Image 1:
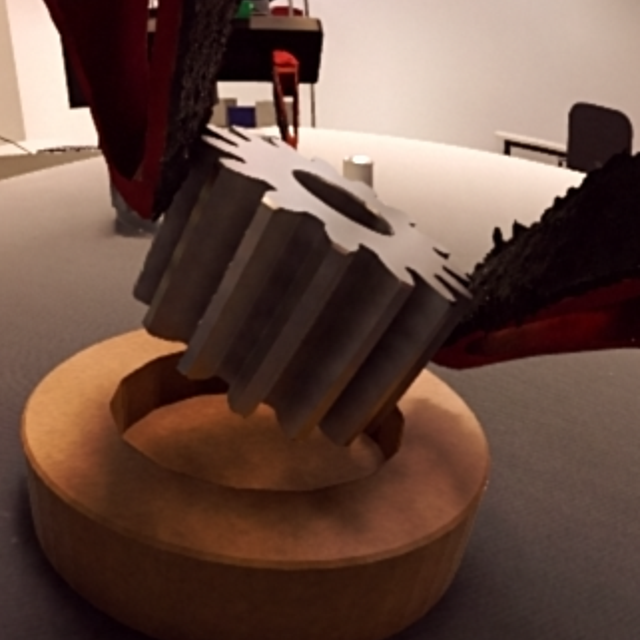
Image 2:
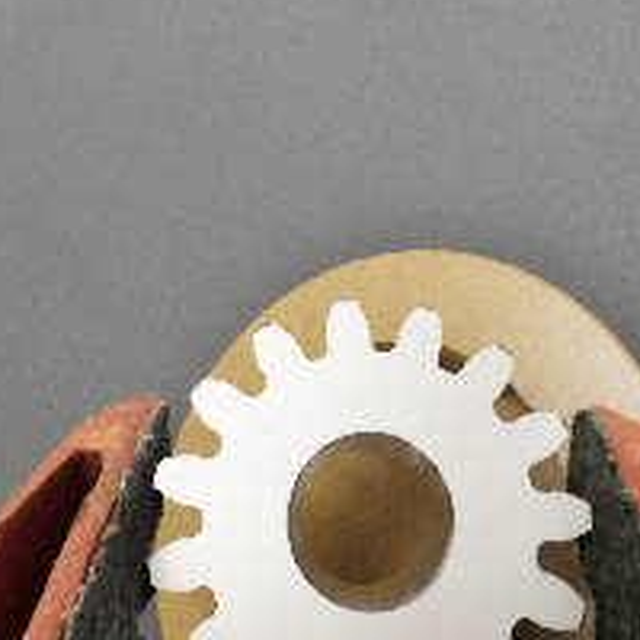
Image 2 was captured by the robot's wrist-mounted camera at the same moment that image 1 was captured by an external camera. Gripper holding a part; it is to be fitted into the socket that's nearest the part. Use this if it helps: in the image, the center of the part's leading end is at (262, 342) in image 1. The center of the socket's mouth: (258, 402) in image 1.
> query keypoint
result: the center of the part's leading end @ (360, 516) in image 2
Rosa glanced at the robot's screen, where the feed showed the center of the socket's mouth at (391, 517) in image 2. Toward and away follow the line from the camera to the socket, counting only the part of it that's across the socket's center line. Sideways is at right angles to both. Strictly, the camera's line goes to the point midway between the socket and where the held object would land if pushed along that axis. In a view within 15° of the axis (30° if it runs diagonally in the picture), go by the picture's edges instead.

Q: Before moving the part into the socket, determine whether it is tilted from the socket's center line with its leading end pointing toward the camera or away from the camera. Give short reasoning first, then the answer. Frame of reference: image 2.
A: Leading end at (360, 516)
20 mm back along its center line: (368, 518)
If it were straight, that would be at (282, 496)
The difference has a component of 78.9 px toward the camera
At about 8.88 px/mm, that's 78.9 / 8.88 = 8.9 mm
Its rear end leans asin(8.9 / 20) = 26° that way, so its leading end points away from the camera
Final answer: away
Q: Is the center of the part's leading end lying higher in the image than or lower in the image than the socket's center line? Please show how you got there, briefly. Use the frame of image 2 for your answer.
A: Leading end at (360, 516), socket at (391, 517)
Gap along the axis ≈ 10.6 mm
Pushed straight in, it lands at (391, 524)
Its miss has a component of 6.0 px down in the image
Scale that way ≈ 8.09 px/mm
Offset = 6.0 / 8.09 = 0.7 mm
Final answer: lower
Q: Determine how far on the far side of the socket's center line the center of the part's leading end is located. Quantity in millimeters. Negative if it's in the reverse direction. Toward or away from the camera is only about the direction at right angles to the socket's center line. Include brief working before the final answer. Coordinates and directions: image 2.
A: Image 2: leading end at (360, 516), socket at (391, 517)
Image 1: leading end at (262, 342), socket at (258, 402)
Let g be the gap along the axis, d the offset away from image 2's camera, and s the offset downward in image 2
s ≈ 0.7 mm
In image 2 it looks 3.7 mm out along the axis: 0.38 g + 0.93 d - 0.01 s = 3.7
In image 1 it looks 9.0 mm out along the axis: 0.89 g + 0.12 d - 0.45 s = 9.0
Solving: g = 10.5 mm, d = -0.3 mm
Final answer: -0.3
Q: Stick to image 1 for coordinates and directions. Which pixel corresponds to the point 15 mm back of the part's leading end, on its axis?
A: (310, 261)
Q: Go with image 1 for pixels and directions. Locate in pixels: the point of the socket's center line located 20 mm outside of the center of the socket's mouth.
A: (263, 280)
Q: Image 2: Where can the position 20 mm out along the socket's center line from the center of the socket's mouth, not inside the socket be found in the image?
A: (326, 500)
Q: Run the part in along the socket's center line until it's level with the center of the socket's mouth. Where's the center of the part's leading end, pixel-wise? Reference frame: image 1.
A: (259, 404)
